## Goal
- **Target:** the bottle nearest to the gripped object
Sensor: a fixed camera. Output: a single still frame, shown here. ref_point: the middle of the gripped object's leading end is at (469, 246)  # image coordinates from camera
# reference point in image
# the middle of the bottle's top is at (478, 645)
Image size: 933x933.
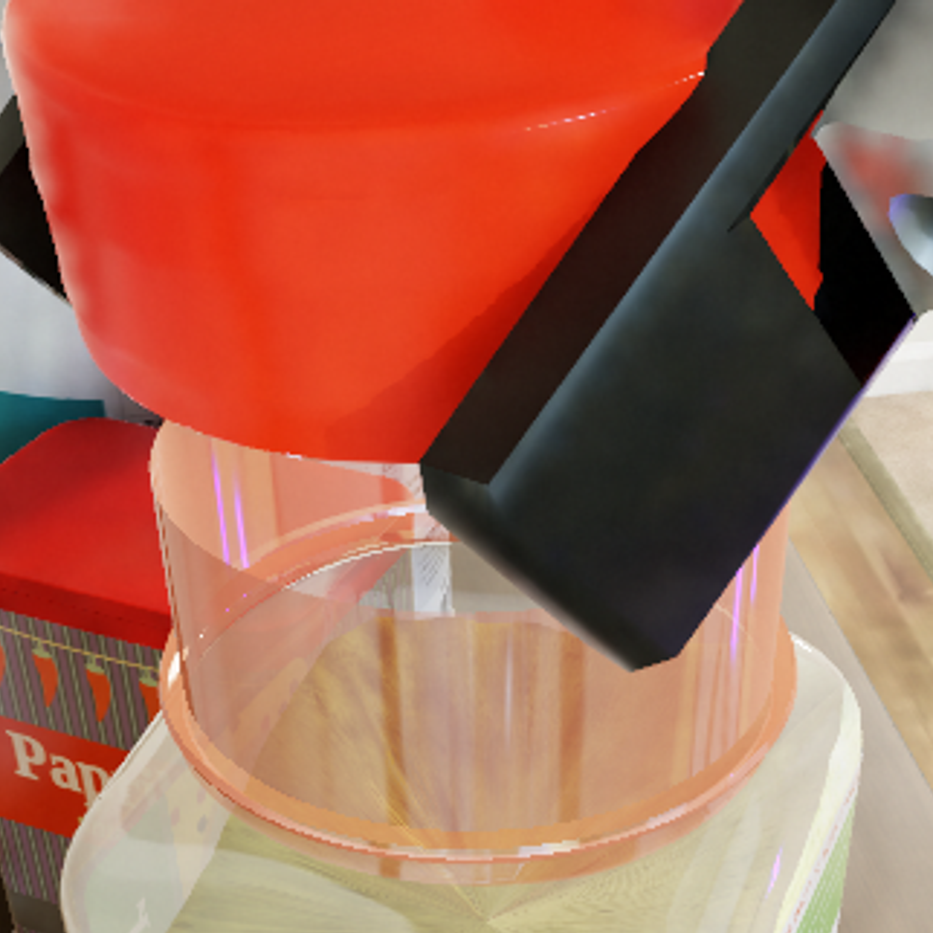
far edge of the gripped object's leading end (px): (462, 88)
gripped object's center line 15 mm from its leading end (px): (443, 27)
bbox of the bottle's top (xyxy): [155, 492, 796, 848]
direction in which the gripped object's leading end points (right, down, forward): [0.09, 0.71, 0.70]
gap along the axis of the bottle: 33 mm
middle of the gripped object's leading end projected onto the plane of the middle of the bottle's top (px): (479, 644)
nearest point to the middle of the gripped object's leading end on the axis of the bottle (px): (468, 246)
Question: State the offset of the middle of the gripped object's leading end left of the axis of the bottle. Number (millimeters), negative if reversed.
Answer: 0
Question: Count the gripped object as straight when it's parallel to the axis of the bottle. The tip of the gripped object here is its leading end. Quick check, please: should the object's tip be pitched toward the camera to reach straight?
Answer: Yes
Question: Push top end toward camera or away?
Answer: away
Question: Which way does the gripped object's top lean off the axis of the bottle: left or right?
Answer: left
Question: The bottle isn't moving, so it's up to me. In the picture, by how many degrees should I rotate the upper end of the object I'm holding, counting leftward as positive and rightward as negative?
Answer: -5°
